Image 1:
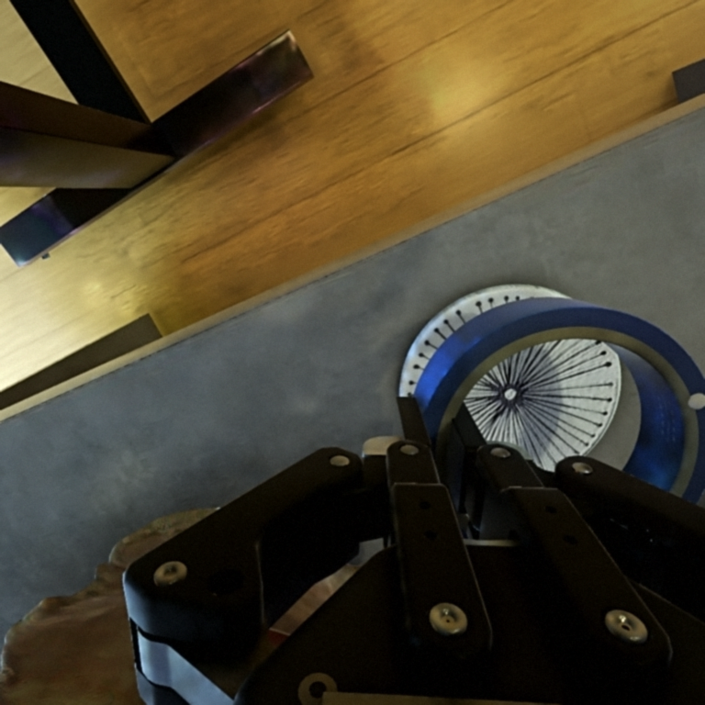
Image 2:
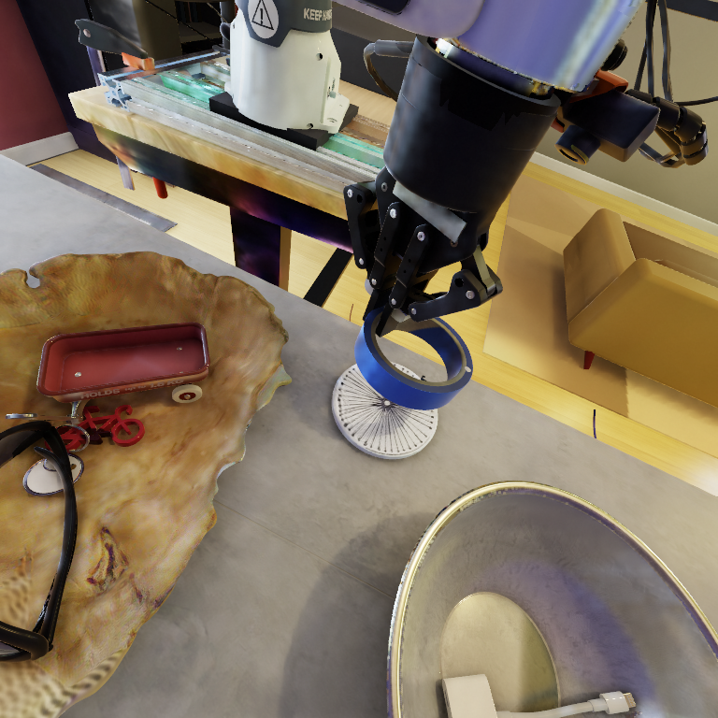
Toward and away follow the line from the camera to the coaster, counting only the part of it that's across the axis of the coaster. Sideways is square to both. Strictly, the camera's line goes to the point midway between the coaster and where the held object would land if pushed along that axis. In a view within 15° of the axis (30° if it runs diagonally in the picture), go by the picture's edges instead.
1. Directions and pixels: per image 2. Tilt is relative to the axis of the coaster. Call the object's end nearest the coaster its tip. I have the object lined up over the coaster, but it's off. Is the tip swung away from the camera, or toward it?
Toward the camera.
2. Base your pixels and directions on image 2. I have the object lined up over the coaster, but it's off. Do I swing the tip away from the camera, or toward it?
Away from the camera.
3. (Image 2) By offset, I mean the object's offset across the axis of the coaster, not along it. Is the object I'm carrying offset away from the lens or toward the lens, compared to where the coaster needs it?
It's offset away from the lens.
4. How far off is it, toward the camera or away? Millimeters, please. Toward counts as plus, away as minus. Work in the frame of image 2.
-11.3 mm
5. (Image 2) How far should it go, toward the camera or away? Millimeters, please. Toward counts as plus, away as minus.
+11.3 mm
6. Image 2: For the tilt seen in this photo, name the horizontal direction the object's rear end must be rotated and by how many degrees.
Left, 3°
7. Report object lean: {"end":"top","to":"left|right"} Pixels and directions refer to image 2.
{"end":"top","to":"right"}
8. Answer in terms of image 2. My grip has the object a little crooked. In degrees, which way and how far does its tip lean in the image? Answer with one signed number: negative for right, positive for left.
3°
